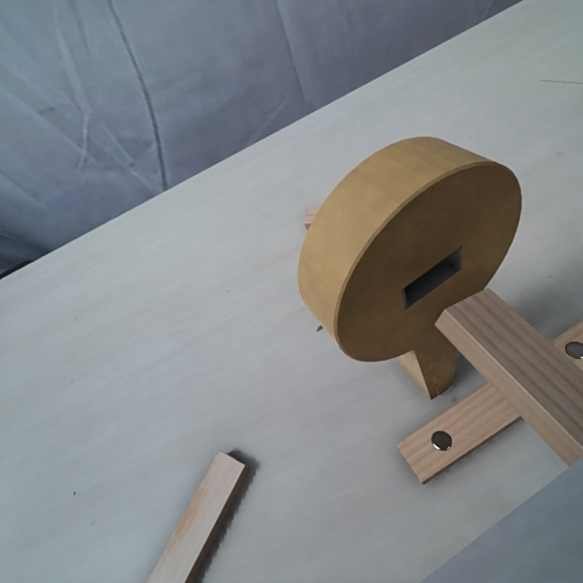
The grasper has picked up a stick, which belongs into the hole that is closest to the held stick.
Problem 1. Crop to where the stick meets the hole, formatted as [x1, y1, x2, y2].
[263, 150, 583, 470]
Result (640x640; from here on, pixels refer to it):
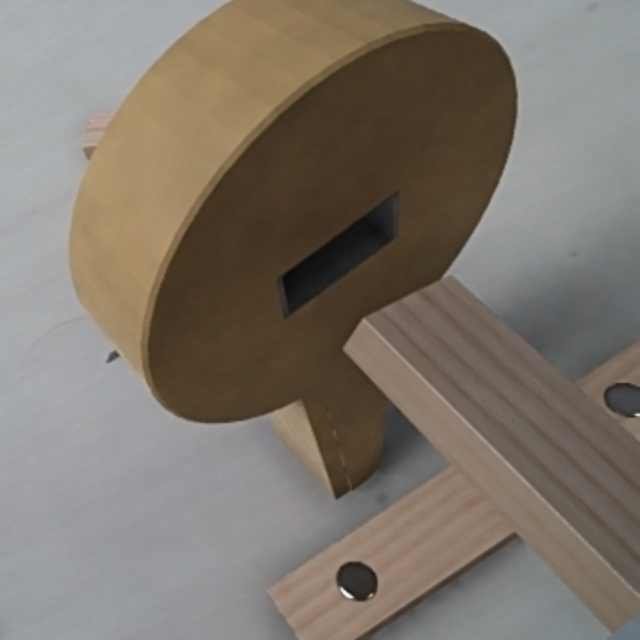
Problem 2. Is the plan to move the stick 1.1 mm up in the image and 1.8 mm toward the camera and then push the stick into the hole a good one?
Not yet. Tilt the stick's back end 6° up in the image and 8° toward the camera, pivoting on its leading end. Roll it 23° counterclockwise, as seen from its back end. Then make that move, and guide it straight in.
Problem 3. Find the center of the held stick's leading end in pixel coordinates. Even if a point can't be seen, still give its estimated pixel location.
x=396, y=310
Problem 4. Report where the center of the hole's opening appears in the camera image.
x=339, y=256
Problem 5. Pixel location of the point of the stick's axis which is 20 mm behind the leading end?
x=514, y=425
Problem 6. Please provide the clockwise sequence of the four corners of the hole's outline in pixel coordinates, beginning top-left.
x=281, y=276, x=393, y=196, x=393, y=238, x=289, y=314
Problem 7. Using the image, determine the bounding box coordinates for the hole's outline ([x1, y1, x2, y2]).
[281, 196, 393, 314]
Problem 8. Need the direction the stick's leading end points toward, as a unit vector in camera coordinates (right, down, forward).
[-0.49, -0.69, 0.53]
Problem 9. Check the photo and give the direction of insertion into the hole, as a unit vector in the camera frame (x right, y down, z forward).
[-0.47, -0.58, 0.66]
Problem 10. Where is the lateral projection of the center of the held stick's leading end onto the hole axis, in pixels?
x=397, y=301
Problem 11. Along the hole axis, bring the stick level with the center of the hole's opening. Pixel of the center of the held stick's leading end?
x=339, y=266
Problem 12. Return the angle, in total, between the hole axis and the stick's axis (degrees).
10
